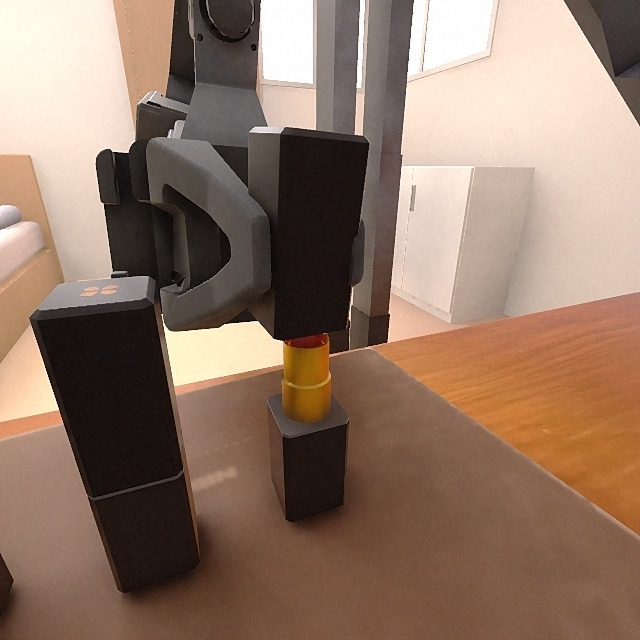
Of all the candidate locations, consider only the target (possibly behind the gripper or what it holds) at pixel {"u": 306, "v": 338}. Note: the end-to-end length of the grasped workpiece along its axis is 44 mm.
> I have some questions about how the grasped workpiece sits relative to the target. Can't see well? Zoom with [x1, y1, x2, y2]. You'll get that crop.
[130, 100, 410, 380]
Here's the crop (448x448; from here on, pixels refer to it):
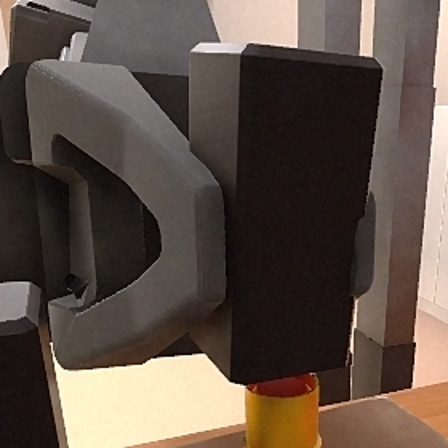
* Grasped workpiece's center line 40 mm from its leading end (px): [283, 81]
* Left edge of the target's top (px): [244, 382]
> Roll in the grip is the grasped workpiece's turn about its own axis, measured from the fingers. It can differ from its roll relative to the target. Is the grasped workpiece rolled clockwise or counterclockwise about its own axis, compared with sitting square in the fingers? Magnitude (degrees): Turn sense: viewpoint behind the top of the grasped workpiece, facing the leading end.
Counterclockwise, 8°
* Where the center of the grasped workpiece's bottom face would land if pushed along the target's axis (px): [268, 391]
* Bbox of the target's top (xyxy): [244, 366, 318, 398]
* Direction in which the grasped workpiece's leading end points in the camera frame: [-0.08, 0.90, 0.42]
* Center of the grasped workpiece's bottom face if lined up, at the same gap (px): [281, 339]
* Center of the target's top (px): [281, 381]
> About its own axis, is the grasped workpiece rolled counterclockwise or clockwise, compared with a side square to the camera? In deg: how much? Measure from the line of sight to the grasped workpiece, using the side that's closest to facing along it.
Counterclockwise, 28°
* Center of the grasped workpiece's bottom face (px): [267, 348]
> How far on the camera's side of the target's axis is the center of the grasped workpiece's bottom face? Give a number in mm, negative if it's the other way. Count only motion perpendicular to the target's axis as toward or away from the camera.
3.8
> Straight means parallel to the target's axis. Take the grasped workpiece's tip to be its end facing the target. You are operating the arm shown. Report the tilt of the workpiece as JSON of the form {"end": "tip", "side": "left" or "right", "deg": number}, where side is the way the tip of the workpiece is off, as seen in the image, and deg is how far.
{"end": "tip", "side": "left", "deg": 4}
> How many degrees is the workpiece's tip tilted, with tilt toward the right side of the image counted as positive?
-4°
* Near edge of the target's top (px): [282, 399]
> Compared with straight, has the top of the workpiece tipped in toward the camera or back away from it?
It has tipped 3 degrees in toward the camera.
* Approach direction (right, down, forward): [-0.01, 0.92, 0.39]
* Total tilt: 5°
